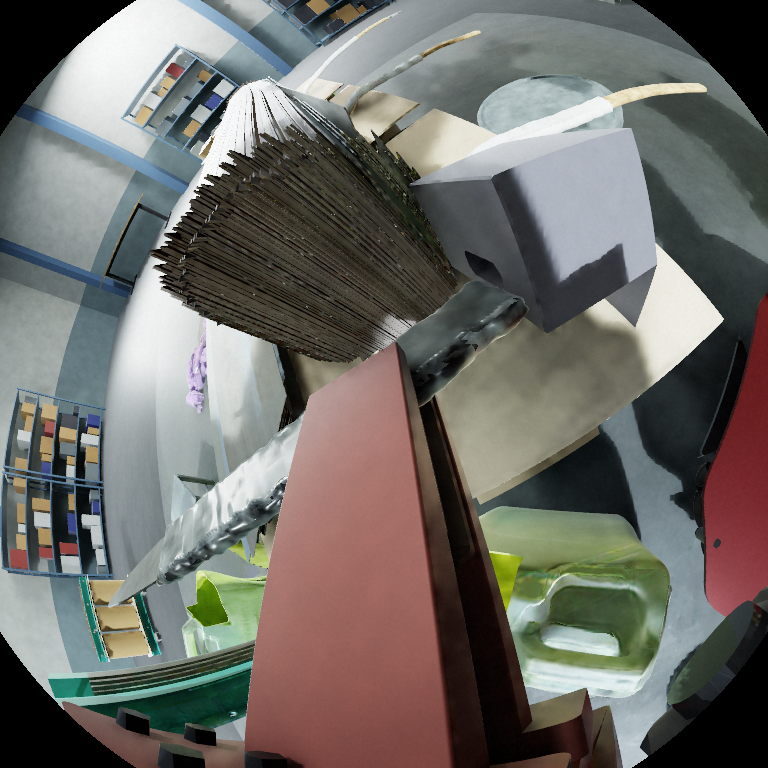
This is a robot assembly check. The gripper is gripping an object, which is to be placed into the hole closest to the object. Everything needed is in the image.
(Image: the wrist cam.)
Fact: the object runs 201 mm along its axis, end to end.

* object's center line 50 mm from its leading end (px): x=337, y=423
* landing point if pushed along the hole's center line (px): x=513, y=287
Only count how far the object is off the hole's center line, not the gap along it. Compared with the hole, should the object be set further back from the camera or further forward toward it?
Further back
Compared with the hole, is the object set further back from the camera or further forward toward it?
Further forward
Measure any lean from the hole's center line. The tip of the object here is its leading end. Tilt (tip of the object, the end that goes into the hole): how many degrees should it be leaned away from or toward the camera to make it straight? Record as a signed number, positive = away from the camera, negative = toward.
-7°
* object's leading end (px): x=502, y=293
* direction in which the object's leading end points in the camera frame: [0.79, -0.62, -0.06]
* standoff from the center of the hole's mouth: 3 mm
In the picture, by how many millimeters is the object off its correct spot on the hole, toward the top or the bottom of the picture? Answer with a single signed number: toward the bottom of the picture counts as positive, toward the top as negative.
+8 mm
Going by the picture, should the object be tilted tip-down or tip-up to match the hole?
tip-down
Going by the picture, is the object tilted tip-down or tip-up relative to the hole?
tip-up
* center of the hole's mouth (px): x=483, y=269
